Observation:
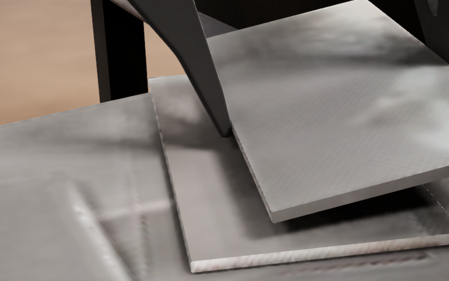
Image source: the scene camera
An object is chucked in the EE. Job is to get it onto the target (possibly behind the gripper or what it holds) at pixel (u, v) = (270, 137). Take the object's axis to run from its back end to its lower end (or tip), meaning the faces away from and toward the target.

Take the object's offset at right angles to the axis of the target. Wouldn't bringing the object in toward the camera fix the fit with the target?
Yes
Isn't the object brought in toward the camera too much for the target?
No
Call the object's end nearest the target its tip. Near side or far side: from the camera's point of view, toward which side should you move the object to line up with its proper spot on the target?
Near side
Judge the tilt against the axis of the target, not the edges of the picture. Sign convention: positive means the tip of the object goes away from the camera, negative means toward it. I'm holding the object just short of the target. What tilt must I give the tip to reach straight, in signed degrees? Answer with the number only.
-4
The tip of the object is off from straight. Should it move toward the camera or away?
toward
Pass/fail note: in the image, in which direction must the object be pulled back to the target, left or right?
Left
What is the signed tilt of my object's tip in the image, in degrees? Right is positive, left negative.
10°
